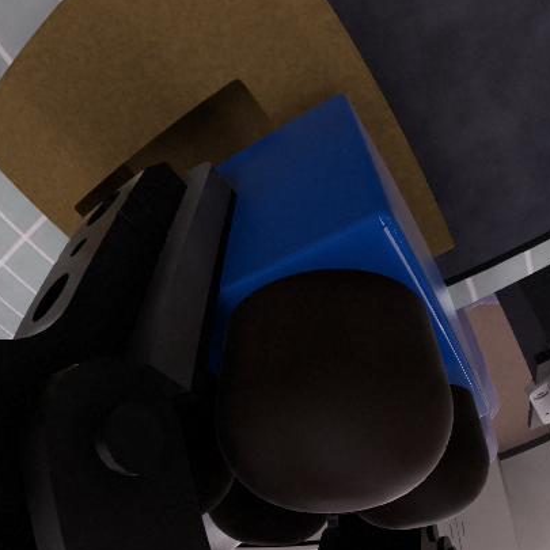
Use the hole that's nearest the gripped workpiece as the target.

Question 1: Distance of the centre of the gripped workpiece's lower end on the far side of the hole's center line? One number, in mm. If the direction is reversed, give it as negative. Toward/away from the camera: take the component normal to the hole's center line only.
-6.9

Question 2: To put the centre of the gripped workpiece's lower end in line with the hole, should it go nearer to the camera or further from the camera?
Further
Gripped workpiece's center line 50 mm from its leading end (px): (291, 475)
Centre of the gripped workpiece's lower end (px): (290, 265)
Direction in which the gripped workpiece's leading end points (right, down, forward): [-0.01, -0.62, 0.79]

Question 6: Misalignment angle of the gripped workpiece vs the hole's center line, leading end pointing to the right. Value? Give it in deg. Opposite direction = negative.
+1

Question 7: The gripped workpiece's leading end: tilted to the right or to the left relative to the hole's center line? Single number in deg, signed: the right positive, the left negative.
+1
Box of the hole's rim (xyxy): [72, 76, 366, 325]
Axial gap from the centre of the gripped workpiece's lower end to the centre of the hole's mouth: 18.1 mm
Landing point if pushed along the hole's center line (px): (290, 219)

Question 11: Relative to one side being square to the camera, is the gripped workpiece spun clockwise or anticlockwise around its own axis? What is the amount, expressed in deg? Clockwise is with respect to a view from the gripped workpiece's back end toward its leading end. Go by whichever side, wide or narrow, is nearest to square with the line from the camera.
Anticlockwise, 32 degrees
